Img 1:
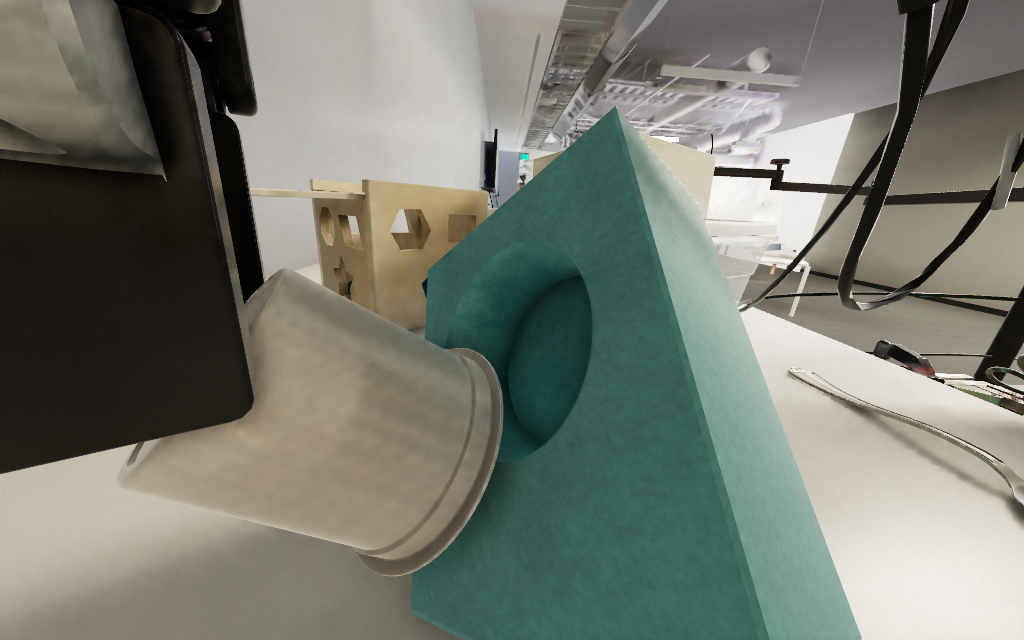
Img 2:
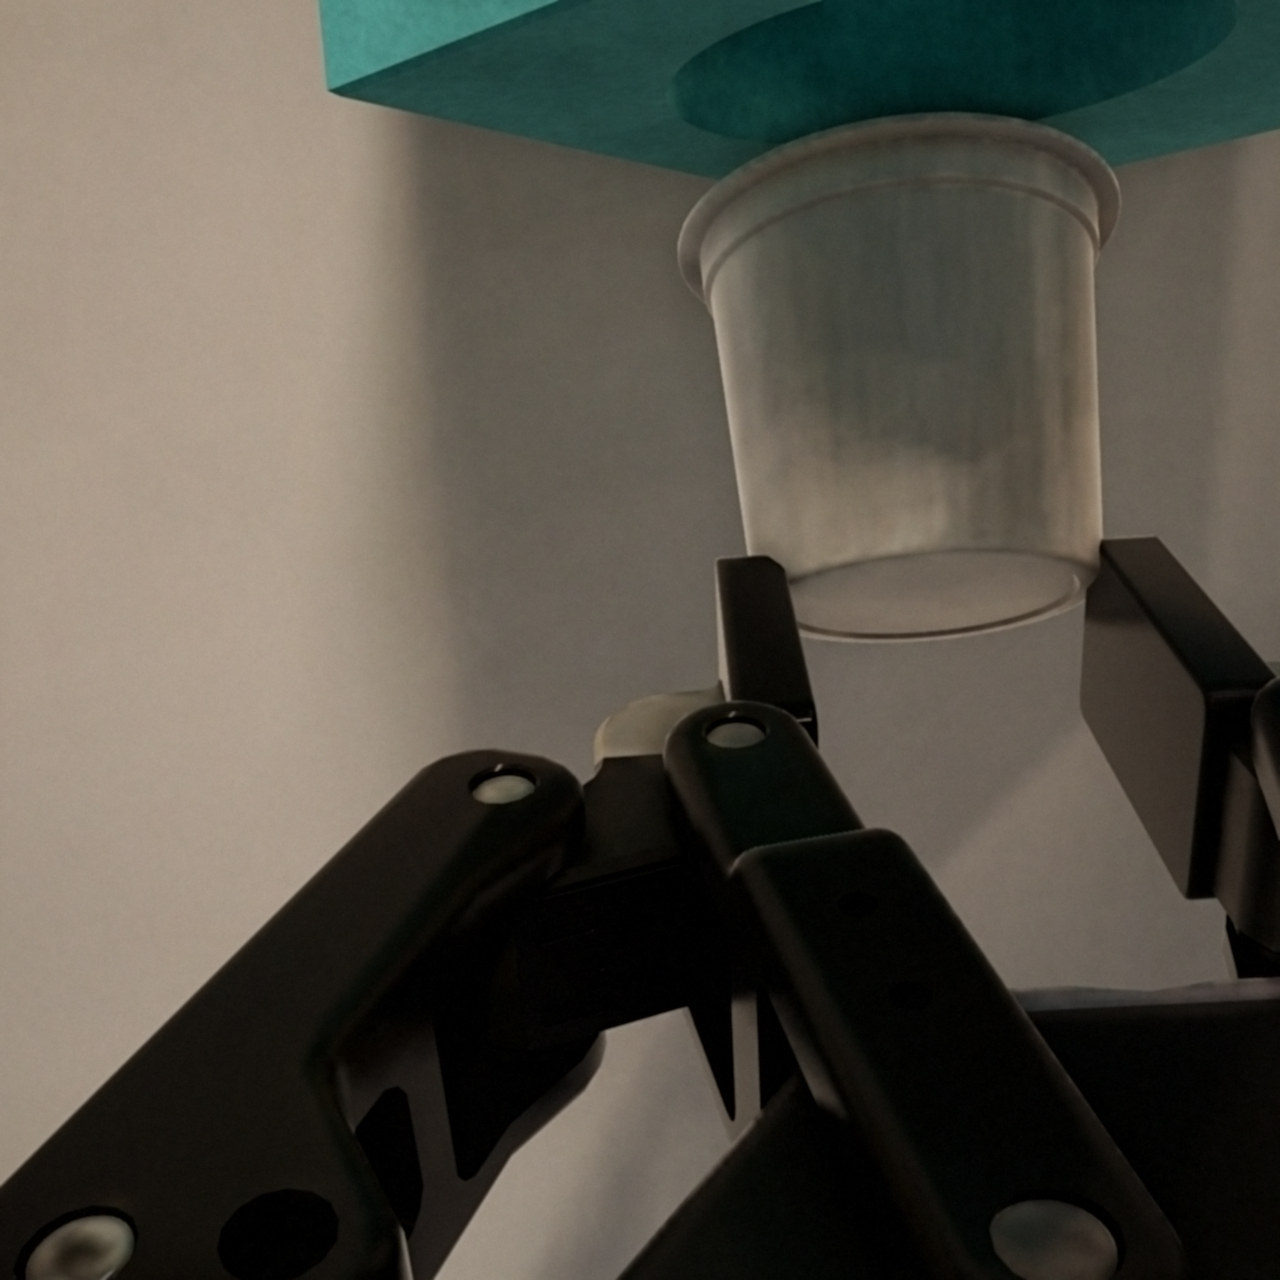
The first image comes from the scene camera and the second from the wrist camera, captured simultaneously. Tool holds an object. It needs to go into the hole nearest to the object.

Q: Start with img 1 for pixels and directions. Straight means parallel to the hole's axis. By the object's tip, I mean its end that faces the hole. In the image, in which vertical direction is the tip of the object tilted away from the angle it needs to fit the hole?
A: Down
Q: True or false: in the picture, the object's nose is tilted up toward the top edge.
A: False
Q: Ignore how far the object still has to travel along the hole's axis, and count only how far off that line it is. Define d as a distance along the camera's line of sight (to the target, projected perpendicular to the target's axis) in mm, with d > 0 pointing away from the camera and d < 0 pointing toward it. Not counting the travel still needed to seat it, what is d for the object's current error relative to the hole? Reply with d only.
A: 12
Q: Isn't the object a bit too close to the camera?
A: No
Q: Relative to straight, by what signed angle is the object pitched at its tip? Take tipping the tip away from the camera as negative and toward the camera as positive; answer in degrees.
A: -5°
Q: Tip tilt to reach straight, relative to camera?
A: 5° toward the camera.
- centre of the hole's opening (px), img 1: (500, 344)
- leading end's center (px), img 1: (421, 443)
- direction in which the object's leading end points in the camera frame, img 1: [0.61, 0.52, 0.60]
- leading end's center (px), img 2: (894, 238)
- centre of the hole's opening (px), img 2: (942, 69)
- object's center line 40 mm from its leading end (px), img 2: (923, 566)
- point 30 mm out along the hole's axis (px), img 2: (963, 379)
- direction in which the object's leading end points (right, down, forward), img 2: [-0.04, -0.97, 0.25]
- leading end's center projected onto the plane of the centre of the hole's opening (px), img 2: (887, 145)
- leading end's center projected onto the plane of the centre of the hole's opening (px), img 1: (458, 443)
